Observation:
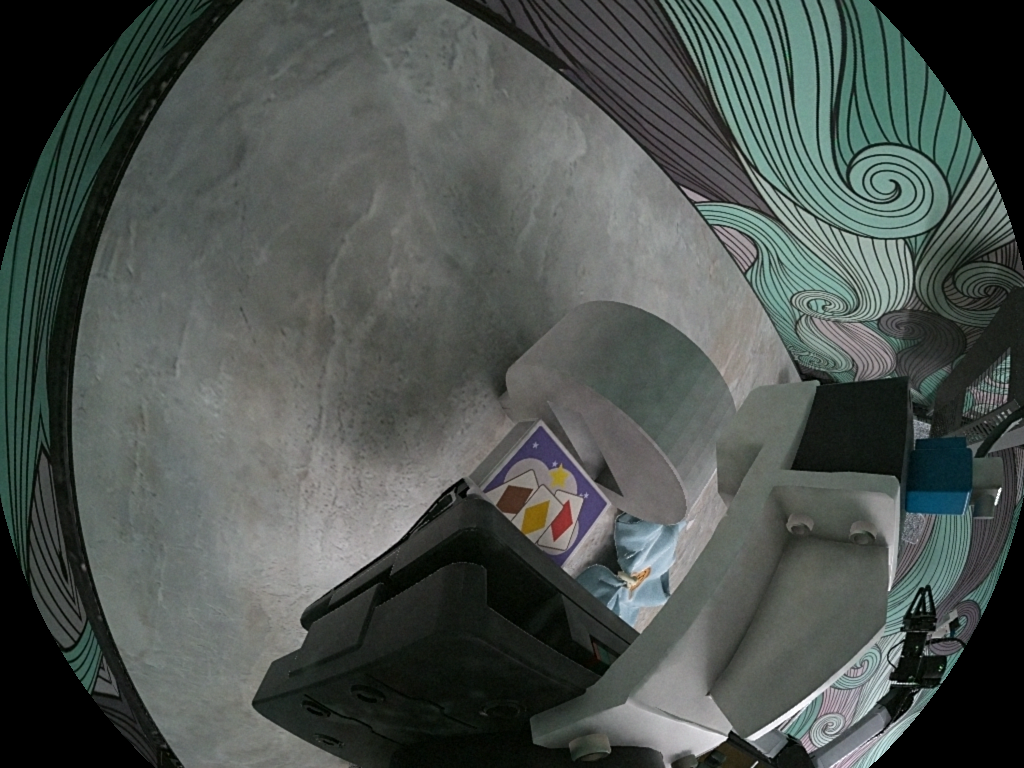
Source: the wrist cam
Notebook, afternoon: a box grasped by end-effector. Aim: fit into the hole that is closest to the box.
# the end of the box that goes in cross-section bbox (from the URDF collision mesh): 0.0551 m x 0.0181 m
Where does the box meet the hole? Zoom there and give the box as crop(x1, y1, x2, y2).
crop(470, 360, 670, 560)
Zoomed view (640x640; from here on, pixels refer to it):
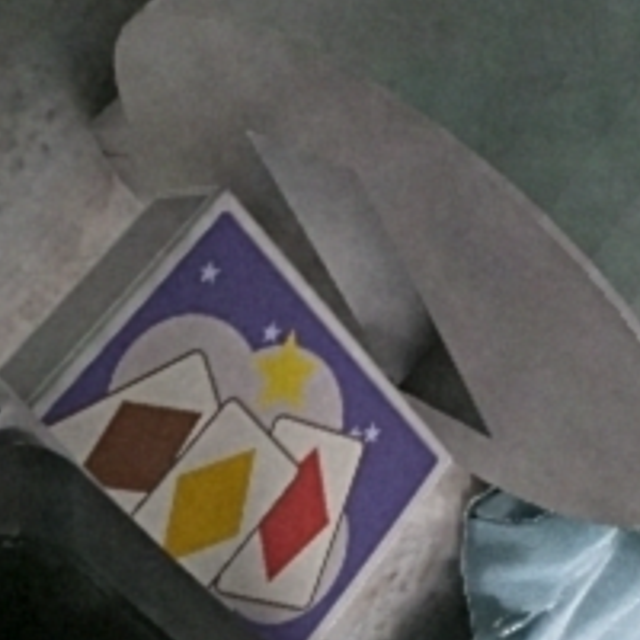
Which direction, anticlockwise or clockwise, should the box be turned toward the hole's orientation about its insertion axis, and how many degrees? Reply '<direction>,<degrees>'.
clockwise,19
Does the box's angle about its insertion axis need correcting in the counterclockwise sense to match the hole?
No.
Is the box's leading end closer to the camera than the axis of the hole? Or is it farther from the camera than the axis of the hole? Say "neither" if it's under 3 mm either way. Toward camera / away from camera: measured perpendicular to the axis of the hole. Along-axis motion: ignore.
farther
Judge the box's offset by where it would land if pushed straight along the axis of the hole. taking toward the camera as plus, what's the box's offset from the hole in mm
-14.1 mm
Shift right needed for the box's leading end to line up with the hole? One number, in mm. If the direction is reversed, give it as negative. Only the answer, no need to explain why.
4.4
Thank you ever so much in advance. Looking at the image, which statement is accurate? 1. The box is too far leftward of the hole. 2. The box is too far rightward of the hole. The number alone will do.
1
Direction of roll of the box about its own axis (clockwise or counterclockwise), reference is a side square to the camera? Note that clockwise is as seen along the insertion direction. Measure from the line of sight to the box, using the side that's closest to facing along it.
clockwise
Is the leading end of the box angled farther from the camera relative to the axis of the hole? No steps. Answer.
yes
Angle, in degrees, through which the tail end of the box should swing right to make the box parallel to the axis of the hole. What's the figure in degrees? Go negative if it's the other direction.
-4
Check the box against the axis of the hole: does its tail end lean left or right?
right
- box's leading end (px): (313, 325)
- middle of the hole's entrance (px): (380, 298)
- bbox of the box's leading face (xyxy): [160, 180, 457, 455]
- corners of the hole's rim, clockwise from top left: (243, 127), (355, 170), (493, 440), (397, 388)
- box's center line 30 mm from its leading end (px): (179, 490)
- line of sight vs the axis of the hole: 72°
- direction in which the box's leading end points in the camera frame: [0.64, -0.65, 0.41]
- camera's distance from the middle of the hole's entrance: 15.1 cm
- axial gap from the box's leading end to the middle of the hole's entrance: 4.9 mm
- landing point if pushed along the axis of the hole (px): (335, 300)
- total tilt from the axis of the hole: 7°
